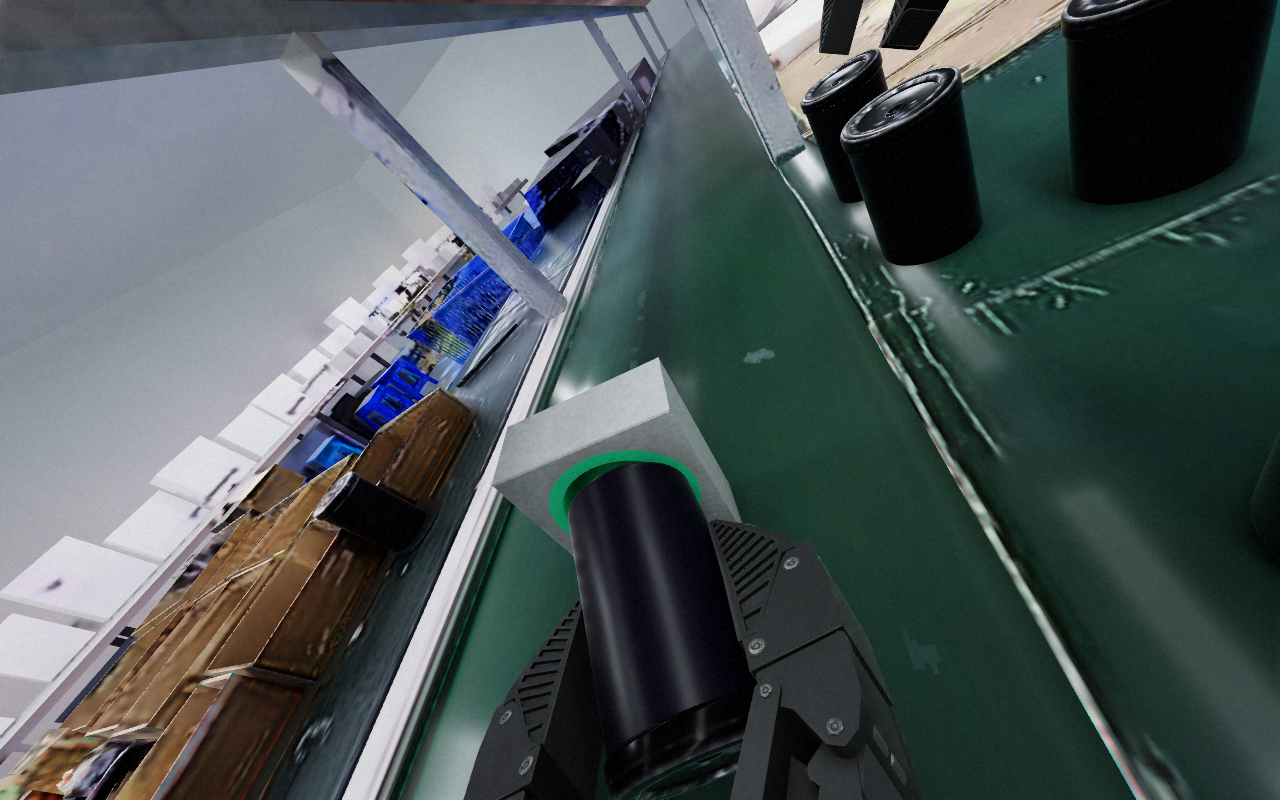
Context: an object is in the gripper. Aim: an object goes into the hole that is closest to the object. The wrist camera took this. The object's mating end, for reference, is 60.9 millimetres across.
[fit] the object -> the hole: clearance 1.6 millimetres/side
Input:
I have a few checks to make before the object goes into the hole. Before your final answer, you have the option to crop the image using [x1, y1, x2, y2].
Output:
[310, 180, 930, 800]
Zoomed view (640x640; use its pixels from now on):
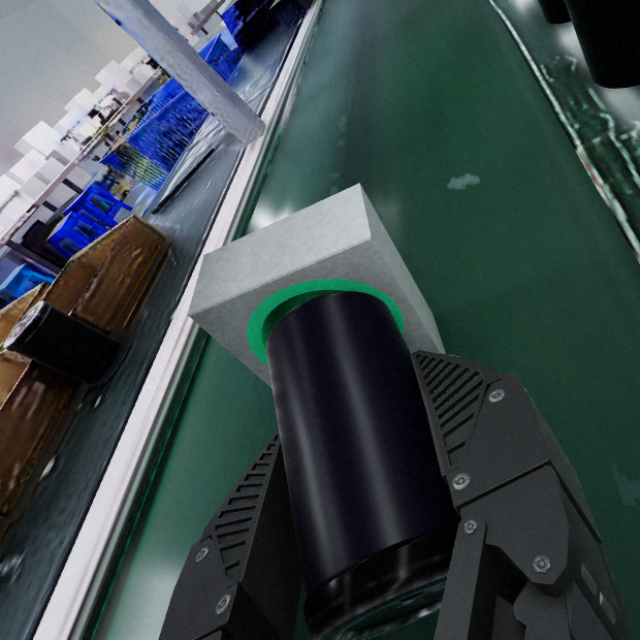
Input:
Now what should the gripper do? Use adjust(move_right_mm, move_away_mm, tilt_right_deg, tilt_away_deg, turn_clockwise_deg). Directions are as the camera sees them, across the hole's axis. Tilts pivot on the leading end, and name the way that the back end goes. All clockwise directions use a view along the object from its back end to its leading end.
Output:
adjust(-2.2, 8.4, -11, -2, 0)
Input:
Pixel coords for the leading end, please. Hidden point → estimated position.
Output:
[331, 336]
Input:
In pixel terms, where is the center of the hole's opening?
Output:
[326, 334]
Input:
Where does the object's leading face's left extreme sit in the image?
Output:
[266, 351]
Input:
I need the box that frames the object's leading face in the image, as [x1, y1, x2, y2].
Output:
[265, 290, 391, 375]
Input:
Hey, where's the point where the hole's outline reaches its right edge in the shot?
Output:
[390, 329]
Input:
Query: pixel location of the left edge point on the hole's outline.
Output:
[261, 339]
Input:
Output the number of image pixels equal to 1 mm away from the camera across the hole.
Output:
1.3
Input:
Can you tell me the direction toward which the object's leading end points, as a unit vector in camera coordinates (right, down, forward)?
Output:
[-0.27, -0.61, 0.75]
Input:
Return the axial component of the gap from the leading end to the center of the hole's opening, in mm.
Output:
7
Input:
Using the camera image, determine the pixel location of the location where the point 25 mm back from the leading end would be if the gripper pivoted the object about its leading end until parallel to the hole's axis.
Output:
[334, 384]
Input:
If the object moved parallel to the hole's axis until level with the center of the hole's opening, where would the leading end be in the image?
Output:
[330, 323]
